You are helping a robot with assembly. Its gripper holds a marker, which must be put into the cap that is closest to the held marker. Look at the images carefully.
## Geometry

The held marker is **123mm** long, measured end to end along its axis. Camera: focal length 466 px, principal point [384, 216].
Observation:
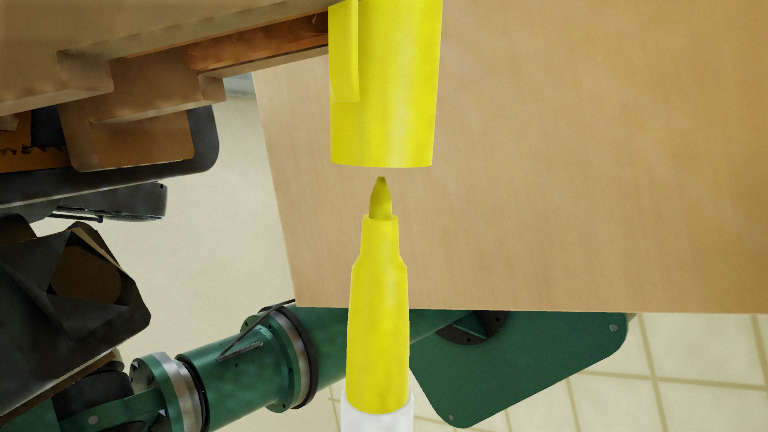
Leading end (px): [381, 176]
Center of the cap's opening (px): [381, 162]
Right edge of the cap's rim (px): [425, 164]
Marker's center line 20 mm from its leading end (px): [378, 303]
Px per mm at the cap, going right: 7.7
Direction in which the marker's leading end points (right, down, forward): [0.02, -0.97, -0.26]
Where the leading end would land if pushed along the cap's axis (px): [381, 159]
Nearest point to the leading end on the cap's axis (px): [380, 181]
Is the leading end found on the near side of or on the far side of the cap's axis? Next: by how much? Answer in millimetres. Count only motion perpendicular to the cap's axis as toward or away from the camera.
6.1 mm to the far side
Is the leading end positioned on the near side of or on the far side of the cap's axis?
Far side
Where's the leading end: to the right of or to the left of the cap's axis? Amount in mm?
0.0 mm
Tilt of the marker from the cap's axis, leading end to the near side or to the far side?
Near side
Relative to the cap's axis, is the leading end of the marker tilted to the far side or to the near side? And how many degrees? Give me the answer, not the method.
4° to the near side
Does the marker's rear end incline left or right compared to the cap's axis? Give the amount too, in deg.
1° right
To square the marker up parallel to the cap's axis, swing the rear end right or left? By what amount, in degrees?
1° left
